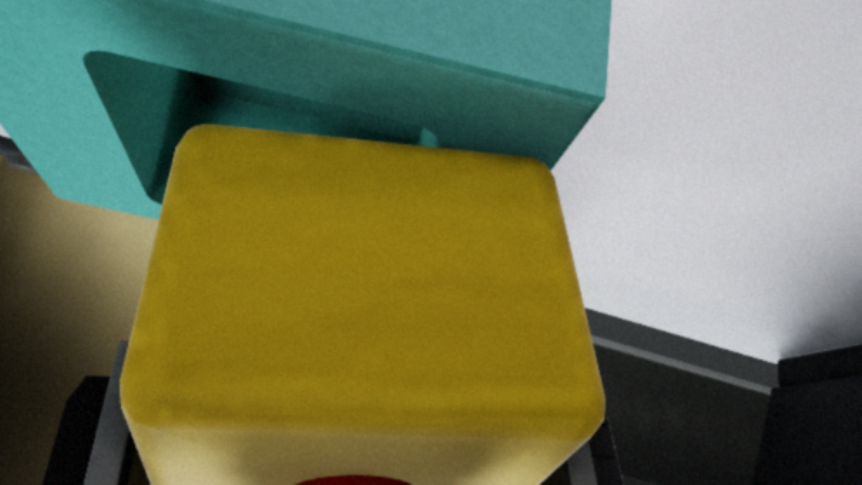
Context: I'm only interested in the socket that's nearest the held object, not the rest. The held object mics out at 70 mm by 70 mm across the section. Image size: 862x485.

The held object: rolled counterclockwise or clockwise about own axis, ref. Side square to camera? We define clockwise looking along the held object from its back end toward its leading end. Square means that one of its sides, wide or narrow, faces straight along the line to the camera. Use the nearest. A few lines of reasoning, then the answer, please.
Across its leading end, its midline runs from x=202, y=228 to x=496, y=251
Square to the camera, that would run from x=204, y=238 to x=499, y=241
So it's rolled about 7° clockwise
Final answer: Clockwise
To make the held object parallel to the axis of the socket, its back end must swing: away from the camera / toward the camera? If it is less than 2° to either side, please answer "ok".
Away
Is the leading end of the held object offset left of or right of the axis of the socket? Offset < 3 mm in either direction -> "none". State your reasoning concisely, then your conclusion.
Leading end at x=354, y=240, socket at x=270, y=174
Gap along the axis ≈ 14.0 mm
Pushed straight in, it lands at x=367, y=185
Its miss has a component of 96.7 px right
Scale that way ≈ 4.32 px/mm
Offset = 96.7 / 4.32 = 22.4 mm
Final answer: Right
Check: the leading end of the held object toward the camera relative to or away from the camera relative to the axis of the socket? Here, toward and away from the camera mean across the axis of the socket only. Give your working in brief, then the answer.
Leading end at x=354, y=240, socket at x=270, y=174
Gap along the axis ≈ 14.0 mm
Pushed straight in, it lands at x=367, y=185
Its miss has a component of 14.8 px toward the camera
Scale that way ≈ 1.9 px/mm
Offset = 14.8 / 1.9 = 7.8 mm
Final answer: Toward
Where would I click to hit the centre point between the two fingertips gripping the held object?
x=352, y=342
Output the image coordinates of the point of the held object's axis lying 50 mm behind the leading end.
x=351, y=467
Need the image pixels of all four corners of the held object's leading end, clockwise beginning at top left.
x=192, y=115, x=544, y=153, x=461, y=321, x=210, y=306
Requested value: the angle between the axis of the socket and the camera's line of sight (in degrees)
64°
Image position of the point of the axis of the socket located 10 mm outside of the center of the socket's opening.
x=258, y=211
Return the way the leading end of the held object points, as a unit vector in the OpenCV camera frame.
[-0.04, -0.79, 0.61]
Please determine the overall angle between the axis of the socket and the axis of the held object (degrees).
18°
